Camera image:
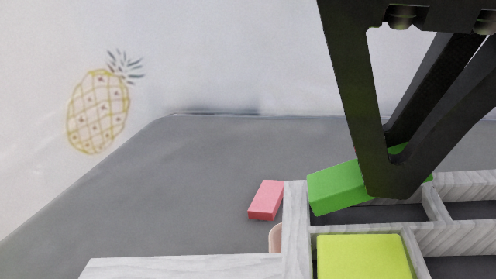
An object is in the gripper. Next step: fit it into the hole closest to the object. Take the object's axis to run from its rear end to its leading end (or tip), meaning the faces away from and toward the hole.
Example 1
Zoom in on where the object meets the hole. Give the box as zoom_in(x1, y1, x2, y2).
zoom_in(256, 39, 496, 279)
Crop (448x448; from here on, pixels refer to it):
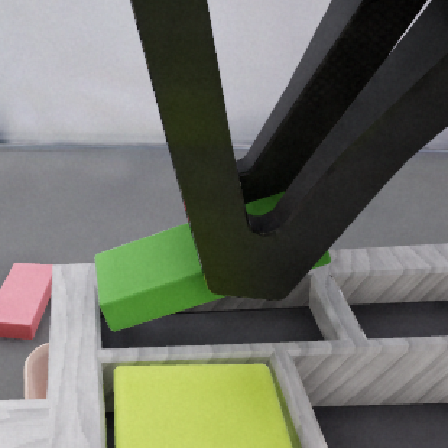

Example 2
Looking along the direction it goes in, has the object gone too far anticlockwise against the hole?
Yes

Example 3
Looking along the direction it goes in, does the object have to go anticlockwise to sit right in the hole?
No

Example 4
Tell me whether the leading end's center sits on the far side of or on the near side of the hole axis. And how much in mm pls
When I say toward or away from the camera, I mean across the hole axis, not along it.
0 mm

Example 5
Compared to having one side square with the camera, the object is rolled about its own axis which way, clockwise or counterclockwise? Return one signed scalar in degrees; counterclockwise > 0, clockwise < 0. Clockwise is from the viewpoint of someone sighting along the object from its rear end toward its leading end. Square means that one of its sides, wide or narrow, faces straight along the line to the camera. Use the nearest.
-1.7

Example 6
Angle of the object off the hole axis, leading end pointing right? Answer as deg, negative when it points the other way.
17.2

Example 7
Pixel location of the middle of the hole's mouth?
(209, 310)

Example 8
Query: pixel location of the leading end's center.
(209, 273)

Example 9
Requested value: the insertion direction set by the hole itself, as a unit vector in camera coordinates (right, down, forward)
[0.13, 0.89, 0.43]

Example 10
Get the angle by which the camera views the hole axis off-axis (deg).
54.6 degrees

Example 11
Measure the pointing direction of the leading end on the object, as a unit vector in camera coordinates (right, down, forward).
[0.42, 0.82, 0.38]

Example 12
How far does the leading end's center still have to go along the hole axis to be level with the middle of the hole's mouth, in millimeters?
9 mm

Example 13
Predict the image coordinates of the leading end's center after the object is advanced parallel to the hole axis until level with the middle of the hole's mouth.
(209, 309)
